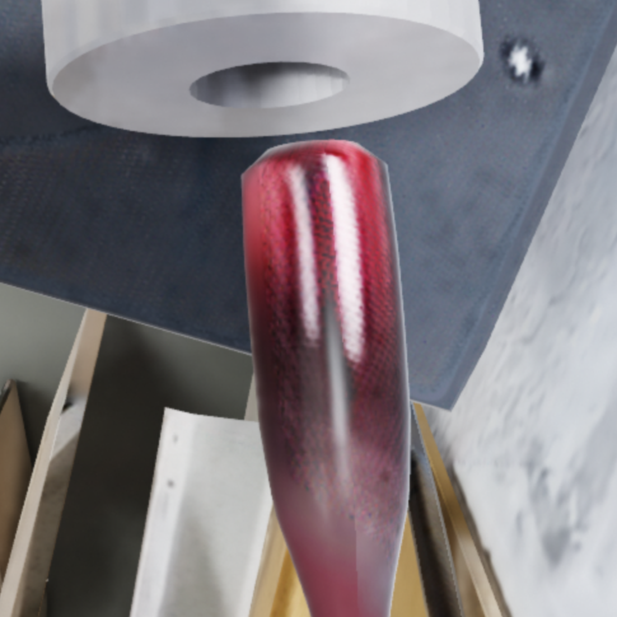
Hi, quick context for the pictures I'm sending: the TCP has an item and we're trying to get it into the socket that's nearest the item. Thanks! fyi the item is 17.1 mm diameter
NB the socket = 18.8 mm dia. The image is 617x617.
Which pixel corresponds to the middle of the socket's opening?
(270, 86)
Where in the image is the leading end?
(312, 149)
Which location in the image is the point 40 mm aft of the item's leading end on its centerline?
(340, 508)
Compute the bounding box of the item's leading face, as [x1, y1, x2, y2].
[250, 136, 375, 161]
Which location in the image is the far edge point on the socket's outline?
(273, 107)
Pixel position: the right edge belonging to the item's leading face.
(375, 145)
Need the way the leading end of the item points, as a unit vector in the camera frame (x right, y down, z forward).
[-0.08, -1.00, 0.05]
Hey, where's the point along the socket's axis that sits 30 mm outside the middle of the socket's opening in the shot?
(291, 341)
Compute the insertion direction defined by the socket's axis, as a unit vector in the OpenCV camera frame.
[-0.09, -0.99, 0.08]
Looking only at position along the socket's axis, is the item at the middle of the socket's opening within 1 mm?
no
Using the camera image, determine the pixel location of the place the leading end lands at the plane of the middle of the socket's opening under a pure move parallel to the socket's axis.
(306, 71)
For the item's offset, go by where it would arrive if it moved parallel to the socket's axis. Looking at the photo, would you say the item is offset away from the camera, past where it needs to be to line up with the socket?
No
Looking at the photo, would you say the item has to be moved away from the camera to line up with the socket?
Yes
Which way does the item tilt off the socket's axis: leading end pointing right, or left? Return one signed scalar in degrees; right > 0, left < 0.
0
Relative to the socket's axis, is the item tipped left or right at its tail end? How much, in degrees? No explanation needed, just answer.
0 degrees
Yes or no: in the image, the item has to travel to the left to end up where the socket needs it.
Yes
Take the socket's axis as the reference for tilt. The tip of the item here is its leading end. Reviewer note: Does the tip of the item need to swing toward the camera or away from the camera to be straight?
The tip needs to swing 2° away from the camera.
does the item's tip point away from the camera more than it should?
no
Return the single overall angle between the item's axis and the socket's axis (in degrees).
2 degrees
